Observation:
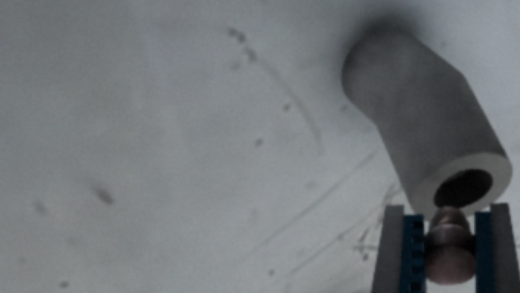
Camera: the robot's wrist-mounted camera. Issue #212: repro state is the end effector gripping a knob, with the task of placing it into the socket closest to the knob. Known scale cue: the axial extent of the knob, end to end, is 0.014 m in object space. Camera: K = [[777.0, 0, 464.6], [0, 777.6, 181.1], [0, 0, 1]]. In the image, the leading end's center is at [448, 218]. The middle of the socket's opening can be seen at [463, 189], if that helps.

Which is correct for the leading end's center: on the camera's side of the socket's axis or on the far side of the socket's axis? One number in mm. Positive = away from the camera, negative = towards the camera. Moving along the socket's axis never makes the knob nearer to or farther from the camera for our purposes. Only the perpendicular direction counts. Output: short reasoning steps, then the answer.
Leading end at [448, 218], socket at [463, 189]
Gap along the axis ≈ 11.1 mm
Pushed straight in, it lands at [430, 178]
Its miss has a component of 24.0 px towards the camera
Scale that way ≈ 2.5 px/mm
Offset = 24.0 / 2.5 = 9.6 mm
Answer: -9.6
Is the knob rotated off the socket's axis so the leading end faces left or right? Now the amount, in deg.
right, 16 deg
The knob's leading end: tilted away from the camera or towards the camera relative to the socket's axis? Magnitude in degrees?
away, 21 deg
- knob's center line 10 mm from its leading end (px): [448, 252]
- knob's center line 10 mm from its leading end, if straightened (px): [466, 258]
